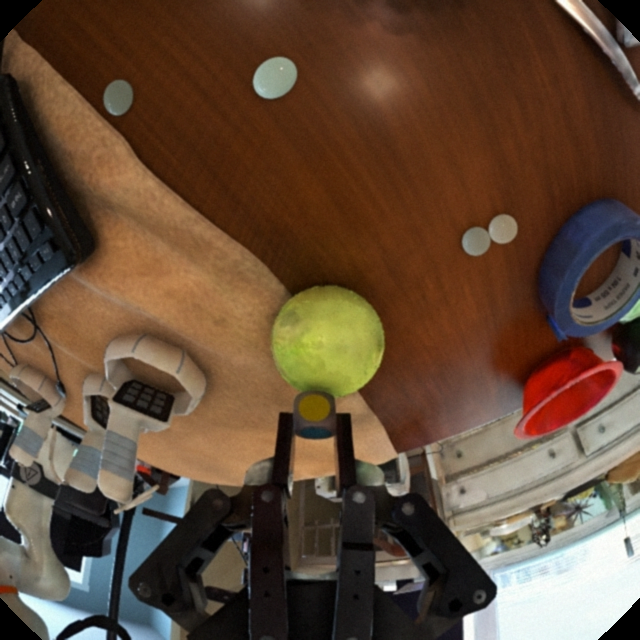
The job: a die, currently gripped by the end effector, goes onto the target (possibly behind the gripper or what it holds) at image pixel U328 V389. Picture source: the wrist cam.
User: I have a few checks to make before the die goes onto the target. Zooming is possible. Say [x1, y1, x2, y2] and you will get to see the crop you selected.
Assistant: [260, 350, 360, 450]
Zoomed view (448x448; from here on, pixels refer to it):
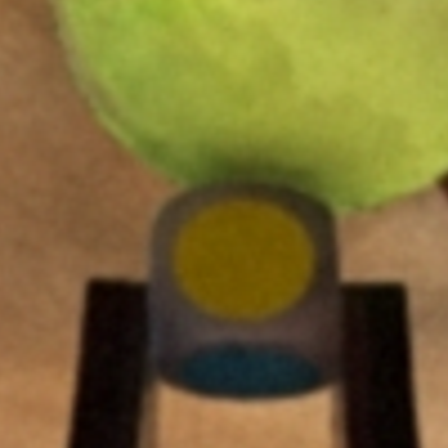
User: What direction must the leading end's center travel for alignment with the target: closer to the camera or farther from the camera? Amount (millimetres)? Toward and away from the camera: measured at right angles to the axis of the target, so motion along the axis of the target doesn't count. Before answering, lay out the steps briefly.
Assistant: Leading end at (245,219), target at (305,176)
Gap along the axis ≈ 3.0 mm
Pushed straight on, it lands at (246,196)
Its miss has a component of 20.2 px farther from the camera
Scale that way ≈ 4.7 px/mm
Offset = 20.2 / 4.7 = 4.3 mm
So: Closer, 4.3 mm
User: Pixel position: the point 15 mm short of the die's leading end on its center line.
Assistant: (245,339)
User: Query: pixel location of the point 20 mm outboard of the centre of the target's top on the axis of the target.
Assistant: (308,335)
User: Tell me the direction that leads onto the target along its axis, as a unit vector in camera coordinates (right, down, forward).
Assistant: [0.00, -0.69, 0.73]
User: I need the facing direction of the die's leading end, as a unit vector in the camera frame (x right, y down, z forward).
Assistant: [0.00, -0.73, 0.69]
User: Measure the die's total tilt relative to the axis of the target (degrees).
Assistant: 3°
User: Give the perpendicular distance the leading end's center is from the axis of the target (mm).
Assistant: 8.0 mm
